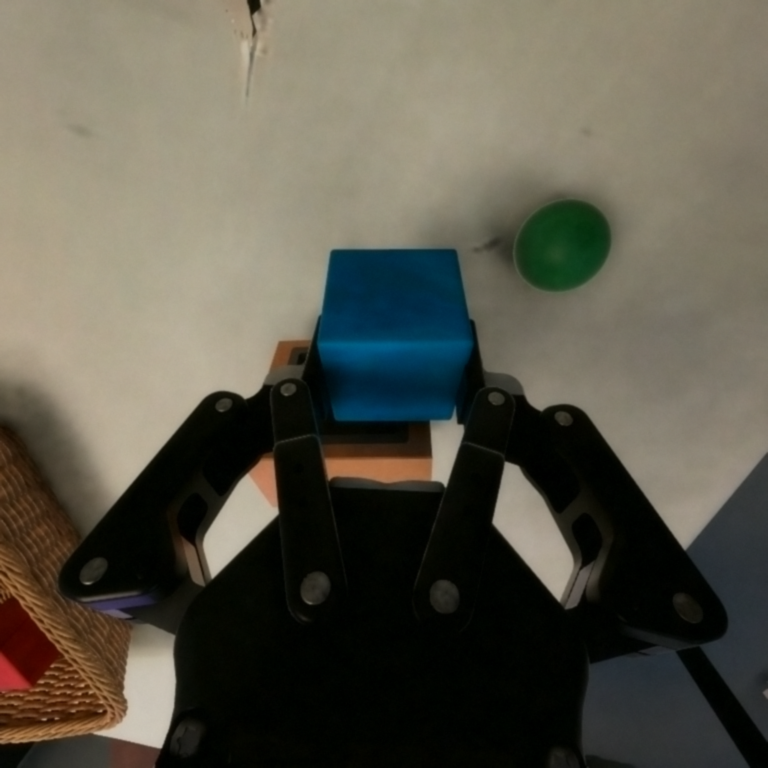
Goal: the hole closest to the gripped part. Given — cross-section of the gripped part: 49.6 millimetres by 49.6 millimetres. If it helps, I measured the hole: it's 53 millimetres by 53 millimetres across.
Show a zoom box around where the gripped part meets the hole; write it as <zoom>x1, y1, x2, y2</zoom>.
<zoom>240, 100, 630, 490</zoom>
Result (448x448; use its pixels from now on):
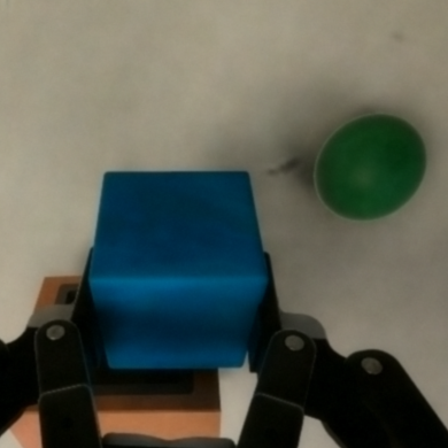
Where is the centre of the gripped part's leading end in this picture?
[175, 315]
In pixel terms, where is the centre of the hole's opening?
[118, 331]
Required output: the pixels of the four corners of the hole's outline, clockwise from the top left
[68, 290], [181, 286], [180, 383], [43, 385]
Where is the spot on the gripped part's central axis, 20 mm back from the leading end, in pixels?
[175, 282]
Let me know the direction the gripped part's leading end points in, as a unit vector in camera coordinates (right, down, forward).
[0.01, 0.57, 0.82]
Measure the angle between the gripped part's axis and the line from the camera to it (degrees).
36
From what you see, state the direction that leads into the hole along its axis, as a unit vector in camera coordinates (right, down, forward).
[0.07, 0.66, 0.74]
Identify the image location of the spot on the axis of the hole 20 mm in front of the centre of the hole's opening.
[110, 298]
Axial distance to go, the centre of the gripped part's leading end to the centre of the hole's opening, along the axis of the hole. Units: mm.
9 mm
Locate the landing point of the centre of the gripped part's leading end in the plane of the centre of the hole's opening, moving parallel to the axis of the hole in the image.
[176, 330]
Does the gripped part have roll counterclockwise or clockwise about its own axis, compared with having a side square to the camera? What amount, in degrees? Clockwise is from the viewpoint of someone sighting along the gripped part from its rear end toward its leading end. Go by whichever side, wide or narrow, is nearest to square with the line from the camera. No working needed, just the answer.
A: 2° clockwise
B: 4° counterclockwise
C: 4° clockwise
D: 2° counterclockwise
D
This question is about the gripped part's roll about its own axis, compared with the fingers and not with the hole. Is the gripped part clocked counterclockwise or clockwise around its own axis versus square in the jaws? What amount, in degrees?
3° counterclockwise
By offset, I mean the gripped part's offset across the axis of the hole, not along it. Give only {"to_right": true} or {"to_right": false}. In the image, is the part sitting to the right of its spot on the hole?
{"to_right": true}
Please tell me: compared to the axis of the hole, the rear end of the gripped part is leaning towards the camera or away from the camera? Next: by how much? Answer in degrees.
7° towards
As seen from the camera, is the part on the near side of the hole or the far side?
near
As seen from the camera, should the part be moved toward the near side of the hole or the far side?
far
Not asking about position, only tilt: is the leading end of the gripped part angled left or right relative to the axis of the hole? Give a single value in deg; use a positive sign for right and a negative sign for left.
-3
